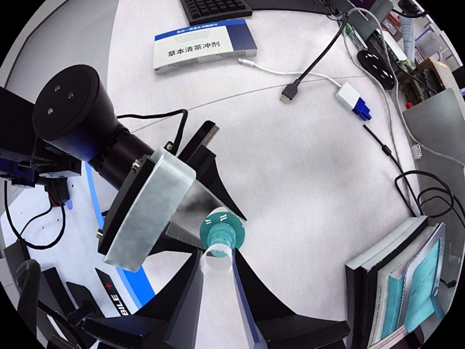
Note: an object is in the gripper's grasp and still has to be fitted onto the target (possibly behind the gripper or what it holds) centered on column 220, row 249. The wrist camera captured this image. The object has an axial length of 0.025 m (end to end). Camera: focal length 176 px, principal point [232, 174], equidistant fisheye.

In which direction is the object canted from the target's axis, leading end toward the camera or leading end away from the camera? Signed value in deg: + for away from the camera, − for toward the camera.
11
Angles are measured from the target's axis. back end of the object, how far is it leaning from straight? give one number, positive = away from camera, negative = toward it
-11°
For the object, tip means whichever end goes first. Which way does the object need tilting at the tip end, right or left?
Left
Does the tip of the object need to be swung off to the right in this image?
No.
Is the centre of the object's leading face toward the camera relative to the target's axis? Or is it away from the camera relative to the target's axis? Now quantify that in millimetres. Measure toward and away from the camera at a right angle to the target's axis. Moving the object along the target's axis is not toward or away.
4 mm away
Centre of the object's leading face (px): [219, 257]
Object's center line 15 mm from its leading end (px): [217, 261]
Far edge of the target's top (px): [218, 257]
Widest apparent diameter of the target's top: 20 px
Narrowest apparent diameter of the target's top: 18 px
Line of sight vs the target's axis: 19 deg
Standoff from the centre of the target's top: 7 mm
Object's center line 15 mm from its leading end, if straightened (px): [218, 265]
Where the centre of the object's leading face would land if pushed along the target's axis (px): [220, 253]
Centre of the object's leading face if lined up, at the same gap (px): [219, 252]
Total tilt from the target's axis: 11 deg
